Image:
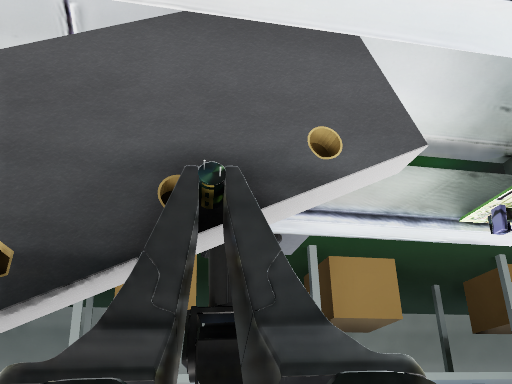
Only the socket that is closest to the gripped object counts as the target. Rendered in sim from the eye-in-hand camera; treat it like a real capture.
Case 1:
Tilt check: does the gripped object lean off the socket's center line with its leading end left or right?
Right
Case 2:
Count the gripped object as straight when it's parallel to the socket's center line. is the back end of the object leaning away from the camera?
yes
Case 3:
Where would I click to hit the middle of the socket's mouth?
(178, 194)
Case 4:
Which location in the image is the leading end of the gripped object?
(210, 198)
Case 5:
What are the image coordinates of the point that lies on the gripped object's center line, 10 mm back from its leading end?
(211, 179)
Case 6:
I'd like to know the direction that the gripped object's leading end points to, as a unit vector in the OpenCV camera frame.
[-0.10, 0.57, 0.82]
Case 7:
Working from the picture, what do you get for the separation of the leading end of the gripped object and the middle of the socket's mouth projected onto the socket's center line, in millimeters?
4.2
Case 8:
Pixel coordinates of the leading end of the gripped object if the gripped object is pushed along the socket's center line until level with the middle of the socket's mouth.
(208, 203)
